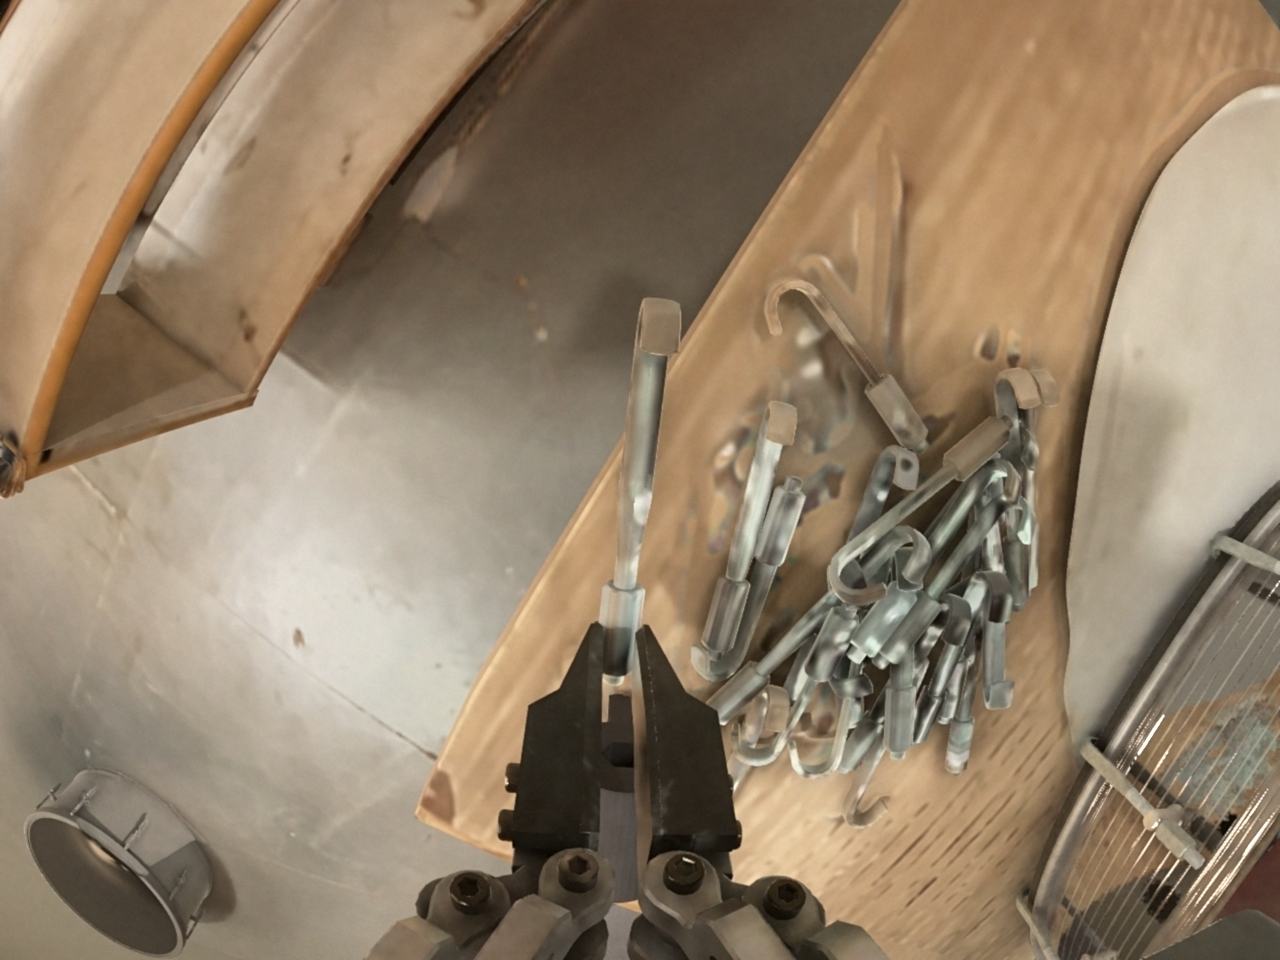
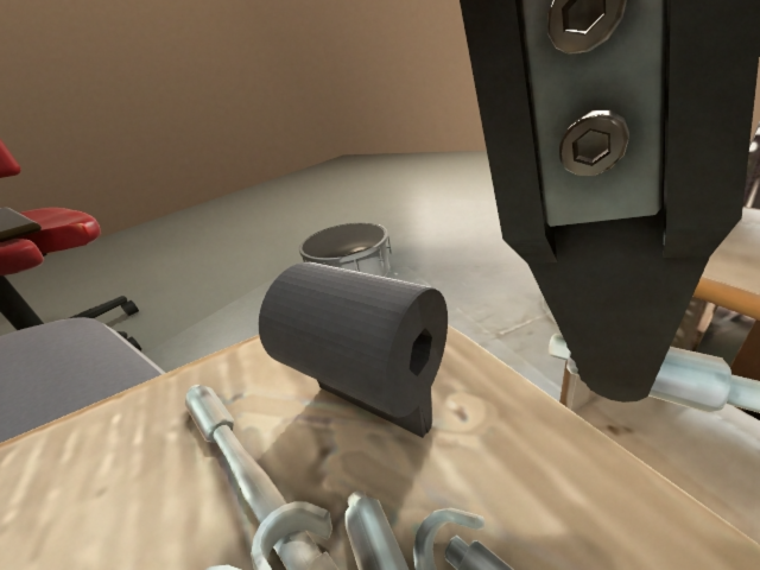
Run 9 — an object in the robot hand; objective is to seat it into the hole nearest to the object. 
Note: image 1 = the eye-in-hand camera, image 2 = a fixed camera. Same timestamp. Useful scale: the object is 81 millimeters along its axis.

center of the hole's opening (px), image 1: (624, 754)
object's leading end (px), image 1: (612, 682)
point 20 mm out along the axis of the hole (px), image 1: (632, 687)
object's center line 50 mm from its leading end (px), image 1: (639, 459)
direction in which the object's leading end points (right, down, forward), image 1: [-0.12, 0.97, 0.23]
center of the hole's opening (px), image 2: (421, 352)
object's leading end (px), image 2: (549, 344)
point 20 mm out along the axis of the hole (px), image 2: (509, 381)
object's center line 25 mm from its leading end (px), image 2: (736, 390)
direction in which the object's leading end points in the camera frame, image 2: [-0.81, -0.17, 0.56]
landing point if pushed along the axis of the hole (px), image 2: (429, 313)
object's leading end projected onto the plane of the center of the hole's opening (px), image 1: (603, 772)
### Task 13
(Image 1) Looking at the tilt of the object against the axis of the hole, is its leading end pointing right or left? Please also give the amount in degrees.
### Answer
left, 1°
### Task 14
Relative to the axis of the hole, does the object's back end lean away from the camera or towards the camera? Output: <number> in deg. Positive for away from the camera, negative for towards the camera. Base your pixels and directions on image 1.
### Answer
-1
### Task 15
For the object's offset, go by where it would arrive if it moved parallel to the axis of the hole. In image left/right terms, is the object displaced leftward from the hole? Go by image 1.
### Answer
Yes
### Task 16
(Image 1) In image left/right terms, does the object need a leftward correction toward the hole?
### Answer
No
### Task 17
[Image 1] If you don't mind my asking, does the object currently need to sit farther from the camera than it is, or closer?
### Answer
farther
